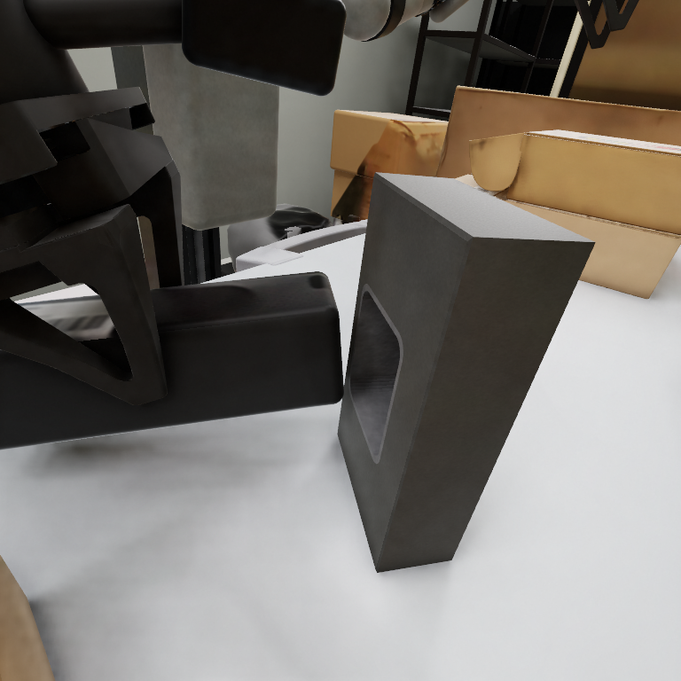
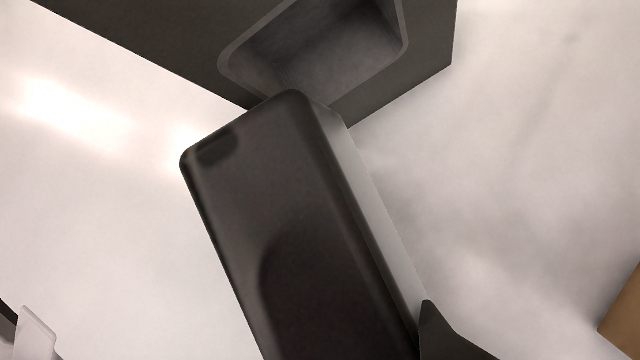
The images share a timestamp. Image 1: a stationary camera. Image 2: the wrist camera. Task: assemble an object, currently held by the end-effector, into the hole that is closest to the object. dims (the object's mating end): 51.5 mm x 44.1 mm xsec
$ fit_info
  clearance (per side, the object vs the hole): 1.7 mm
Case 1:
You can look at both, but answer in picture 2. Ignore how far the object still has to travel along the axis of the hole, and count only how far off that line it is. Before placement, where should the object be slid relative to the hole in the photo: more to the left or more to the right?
It should be slid more to the right.

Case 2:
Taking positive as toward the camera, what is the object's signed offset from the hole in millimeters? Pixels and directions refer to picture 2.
-7.7 mm

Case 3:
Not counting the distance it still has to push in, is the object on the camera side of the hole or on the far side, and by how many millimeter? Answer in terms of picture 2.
On the far side, 7.7 mm.

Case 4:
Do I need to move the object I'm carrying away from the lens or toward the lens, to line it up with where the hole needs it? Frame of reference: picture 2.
I need to move it toward the lens.

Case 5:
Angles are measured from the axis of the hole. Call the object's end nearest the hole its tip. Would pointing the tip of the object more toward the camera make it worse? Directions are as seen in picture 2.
Yes

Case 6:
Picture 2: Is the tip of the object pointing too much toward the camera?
Yes

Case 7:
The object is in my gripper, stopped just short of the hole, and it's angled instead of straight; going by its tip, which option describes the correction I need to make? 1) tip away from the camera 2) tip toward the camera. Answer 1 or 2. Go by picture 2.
1
